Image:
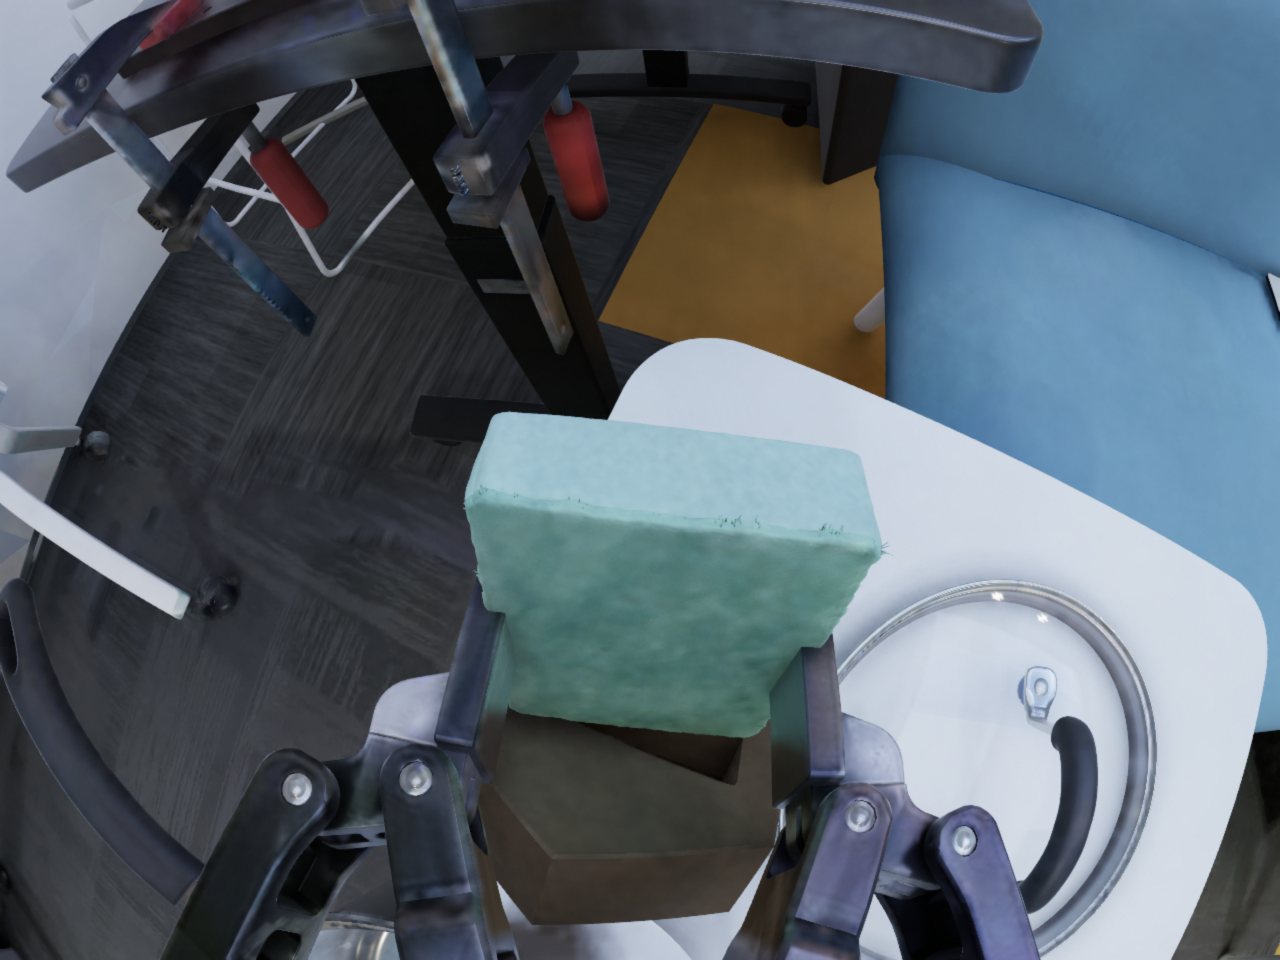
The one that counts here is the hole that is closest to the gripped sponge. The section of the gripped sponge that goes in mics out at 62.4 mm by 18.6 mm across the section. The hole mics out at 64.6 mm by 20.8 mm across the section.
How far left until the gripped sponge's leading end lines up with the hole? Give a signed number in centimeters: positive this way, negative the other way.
0.00
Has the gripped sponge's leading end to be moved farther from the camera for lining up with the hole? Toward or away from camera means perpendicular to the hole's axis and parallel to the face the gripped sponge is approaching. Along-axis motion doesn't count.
yes
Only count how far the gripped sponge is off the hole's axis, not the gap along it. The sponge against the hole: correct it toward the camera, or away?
away
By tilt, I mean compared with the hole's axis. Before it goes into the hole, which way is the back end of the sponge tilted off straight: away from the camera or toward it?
The back end is tilted 29° toward the camera.
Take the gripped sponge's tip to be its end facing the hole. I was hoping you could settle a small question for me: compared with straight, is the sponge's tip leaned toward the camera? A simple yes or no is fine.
No
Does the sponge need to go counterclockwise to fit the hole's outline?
No
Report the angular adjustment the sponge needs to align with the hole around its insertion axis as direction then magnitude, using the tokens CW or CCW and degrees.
CW 18
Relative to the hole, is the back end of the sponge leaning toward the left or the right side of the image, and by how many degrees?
Toward the left side, 2 degrees
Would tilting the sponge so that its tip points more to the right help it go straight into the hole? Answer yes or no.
no
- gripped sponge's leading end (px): (635, 699)
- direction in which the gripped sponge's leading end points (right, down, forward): [-0.09, 0.68, 0.72]
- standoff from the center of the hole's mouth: 1.09 cm
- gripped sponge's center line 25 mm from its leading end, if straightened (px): (661, 618)
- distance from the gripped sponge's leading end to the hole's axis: 0.46 cm
